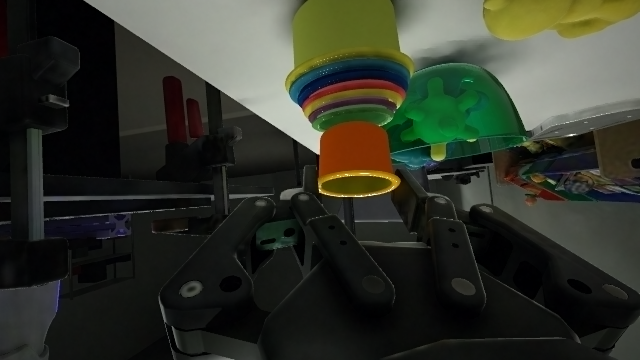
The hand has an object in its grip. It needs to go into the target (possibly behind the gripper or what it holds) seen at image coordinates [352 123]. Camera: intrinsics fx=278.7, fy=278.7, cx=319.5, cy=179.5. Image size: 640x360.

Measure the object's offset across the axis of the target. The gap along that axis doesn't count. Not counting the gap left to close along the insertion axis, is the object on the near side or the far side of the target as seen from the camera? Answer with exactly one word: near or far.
near

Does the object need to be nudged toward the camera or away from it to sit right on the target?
Away from it

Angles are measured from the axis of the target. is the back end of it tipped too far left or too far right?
left

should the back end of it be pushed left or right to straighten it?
right

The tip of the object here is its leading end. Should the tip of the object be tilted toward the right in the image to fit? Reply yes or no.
no

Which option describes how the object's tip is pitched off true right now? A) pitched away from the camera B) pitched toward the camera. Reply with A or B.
A

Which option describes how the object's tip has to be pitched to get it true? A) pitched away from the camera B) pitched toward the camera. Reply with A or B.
B

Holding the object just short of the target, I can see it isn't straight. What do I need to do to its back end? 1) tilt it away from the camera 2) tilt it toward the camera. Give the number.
1
